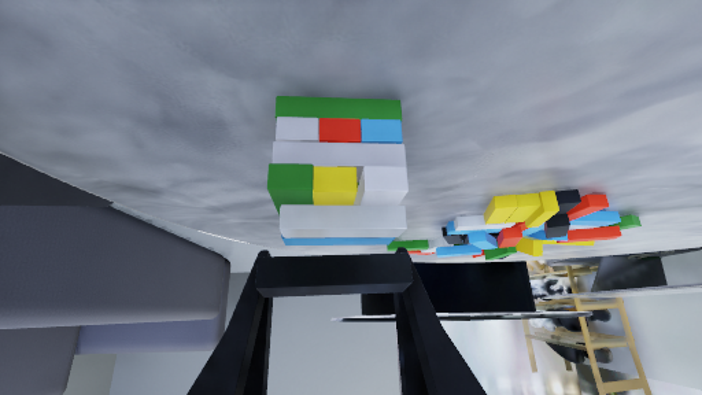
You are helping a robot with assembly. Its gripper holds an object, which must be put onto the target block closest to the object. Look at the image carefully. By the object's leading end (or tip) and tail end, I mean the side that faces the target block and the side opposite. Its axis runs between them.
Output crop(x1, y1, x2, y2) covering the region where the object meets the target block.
crop(150, 120, 370, 340)
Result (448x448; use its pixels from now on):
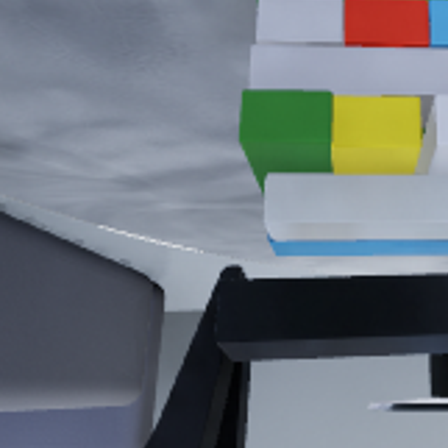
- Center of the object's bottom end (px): (375, 288)
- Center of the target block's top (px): (375, 161)
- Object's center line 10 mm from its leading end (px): (376, 346)
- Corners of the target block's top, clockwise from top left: (329, 146), (424, 146), (416, 174), (332, 174)
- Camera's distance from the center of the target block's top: 12.4 cm
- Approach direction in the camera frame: [-0.03, -0.94, 0.34]
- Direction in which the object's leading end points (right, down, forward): [-0.05, -0.88, 0.47]
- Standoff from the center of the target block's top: 0.0237 m
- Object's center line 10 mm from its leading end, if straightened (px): (375, 347)
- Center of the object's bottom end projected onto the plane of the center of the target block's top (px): (374, 161)
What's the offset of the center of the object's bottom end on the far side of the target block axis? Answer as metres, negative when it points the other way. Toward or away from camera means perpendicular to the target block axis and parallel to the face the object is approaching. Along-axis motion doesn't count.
+0.0002
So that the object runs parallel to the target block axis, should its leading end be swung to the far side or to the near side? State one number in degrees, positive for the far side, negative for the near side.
-8
